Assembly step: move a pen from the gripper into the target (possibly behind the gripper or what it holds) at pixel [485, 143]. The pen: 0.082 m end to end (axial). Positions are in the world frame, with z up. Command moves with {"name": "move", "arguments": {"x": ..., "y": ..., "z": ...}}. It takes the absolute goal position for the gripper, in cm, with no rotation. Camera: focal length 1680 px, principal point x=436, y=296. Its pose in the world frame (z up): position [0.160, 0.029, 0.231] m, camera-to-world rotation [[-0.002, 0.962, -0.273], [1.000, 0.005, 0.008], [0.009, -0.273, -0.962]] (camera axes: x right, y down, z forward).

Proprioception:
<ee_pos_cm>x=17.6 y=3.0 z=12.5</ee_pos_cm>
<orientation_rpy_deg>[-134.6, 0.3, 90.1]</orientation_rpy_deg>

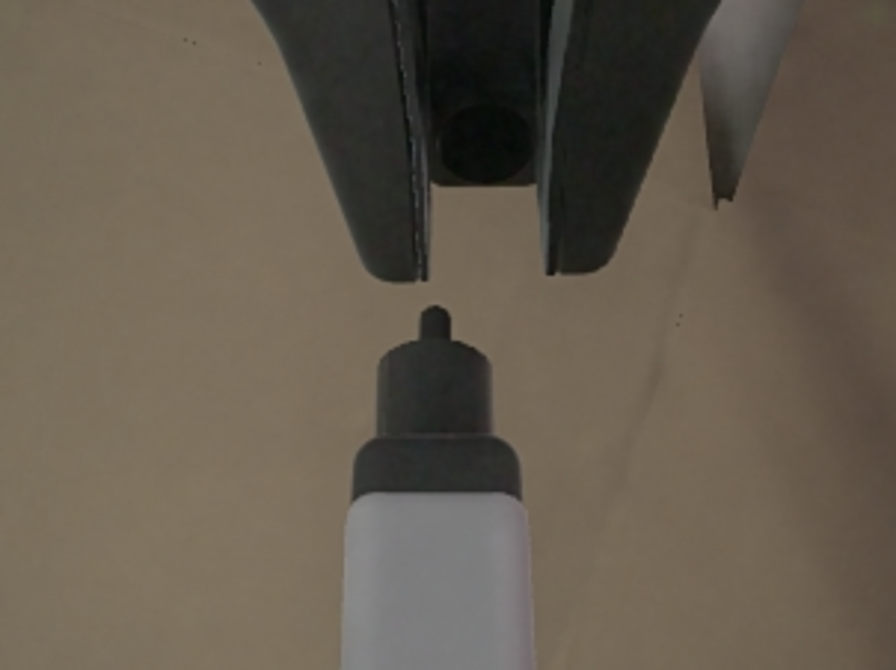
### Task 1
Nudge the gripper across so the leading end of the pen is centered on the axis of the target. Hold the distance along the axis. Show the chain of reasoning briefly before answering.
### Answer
Now at x=17.6 y=3.0 z=12.5
Move by x=0.1 y=0.5 z=-0.3
x: 17.6 + 0.1 = 17.7
y: 3.0 + 0.5 = 3.5
z: 12.5 - 0.3 = 12.2
=> {"name": "move", "arguments": {"x": 17.7, "y": 3.5, "z": 12.2}}
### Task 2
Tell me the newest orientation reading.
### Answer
[-134.6, 0.3, 90.1]
